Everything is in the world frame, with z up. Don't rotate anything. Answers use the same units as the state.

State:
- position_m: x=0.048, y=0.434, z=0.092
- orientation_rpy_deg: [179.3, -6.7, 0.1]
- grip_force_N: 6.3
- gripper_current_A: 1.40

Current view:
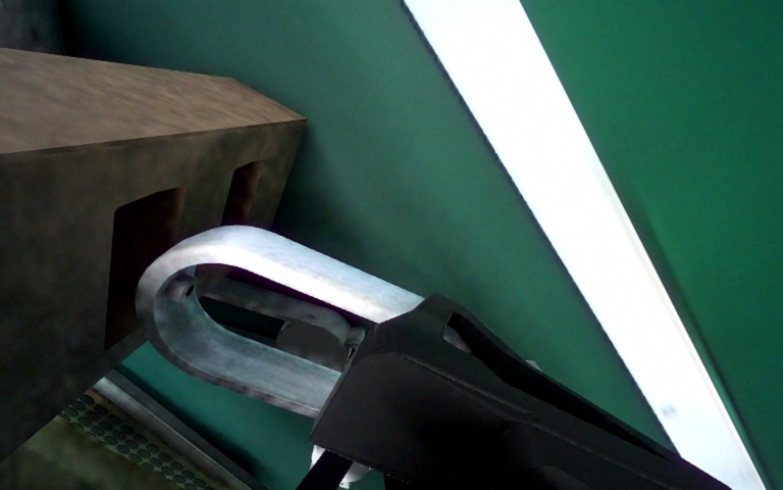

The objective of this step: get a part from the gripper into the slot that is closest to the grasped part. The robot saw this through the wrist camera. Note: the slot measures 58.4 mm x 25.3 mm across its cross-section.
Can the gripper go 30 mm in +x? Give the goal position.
x=0.078, y=0.434, z=0.092
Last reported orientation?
[179.3, -6.7, 0.1]
